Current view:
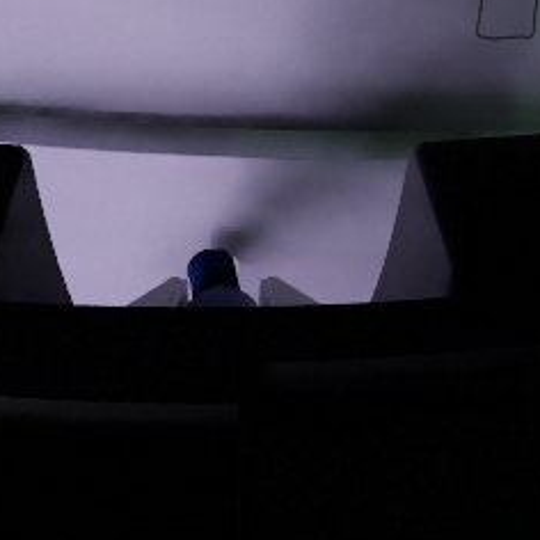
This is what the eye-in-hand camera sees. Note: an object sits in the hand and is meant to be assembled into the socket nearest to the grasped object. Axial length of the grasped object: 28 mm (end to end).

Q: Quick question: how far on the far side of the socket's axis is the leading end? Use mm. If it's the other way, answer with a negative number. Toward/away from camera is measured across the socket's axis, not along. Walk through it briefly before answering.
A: Leading end at (211,268), socket at (213,270)
Gap along the axis ≈ 5.2 mm
Pushed straight in, it lands at (209,255)
Its miss has a component of 15.6 px toward the camera
Scale that way ≈ 4.78 px/mm
Offset = 15.6 / 4.78 = 3.3 mm
Final answer: -3.3
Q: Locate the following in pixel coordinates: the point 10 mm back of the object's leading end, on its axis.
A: (216,293)
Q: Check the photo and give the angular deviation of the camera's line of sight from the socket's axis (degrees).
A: 29
